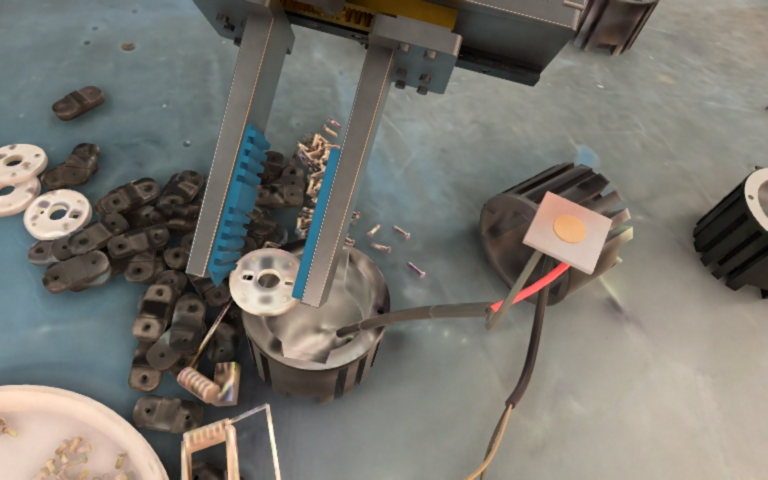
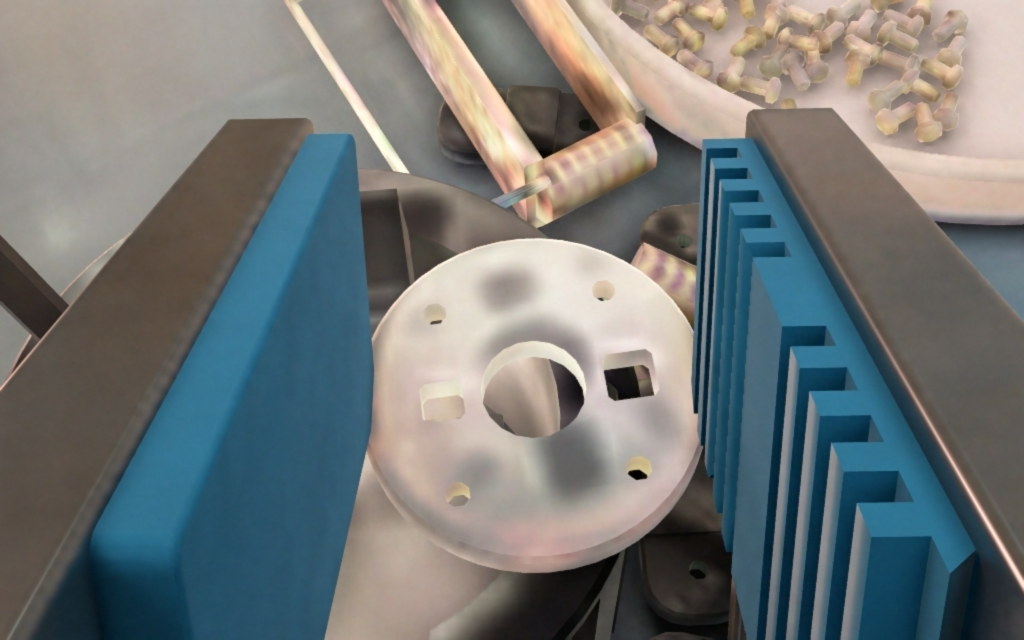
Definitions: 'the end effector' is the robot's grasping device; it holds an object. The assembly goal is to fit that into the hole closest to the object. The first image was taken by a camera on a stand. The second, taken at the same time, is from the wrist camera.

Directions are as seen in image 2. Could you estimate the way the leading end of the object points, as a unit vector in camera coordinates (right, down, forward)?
[0.03, 0.45, 0.89]

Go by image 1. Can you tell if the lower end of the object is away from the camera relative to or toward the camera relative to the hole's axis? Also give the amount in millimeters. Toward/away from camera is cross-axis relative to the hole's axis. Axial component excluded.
5.9 mm away

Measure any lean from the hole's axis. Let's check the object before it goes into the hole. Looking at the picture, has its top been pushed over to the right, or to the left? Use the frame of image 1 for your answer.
Right

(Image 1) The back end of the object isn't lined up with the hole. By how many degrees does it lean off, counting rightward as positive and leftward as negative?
+2.4°

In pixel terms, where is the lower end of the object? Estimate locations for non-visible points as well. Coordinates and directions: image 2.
(533, 403)

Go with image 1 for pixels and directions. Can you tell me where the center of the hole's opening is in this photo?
(317, 299)

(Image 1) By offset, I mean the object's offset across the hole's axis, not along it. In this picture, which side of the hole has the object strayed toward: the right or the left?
It has strayed toward the left.

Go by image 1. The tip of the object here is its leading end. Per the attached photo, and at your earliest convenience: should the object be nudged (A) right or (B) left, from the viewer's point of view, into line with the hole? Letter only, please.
A

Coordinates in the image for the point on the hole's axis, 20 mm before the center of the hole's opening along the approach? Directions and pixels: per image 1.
(318, 270)

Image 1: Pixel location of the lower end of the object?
(269, 282)

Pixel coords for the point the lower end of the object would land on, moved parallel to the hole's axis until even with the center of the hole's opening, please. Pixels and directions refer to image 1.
(269, 286)

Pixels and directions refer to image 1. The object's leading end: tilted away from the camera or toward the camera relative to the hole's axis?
Toward

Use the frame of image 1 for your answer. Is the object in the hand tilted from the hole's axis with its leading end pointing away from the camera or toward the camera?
Toward

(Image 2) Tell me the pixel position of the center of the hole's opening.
(313, 421)

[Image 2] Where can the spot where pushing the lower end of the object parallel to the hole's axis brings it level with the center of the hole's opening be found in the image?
(533, 420)
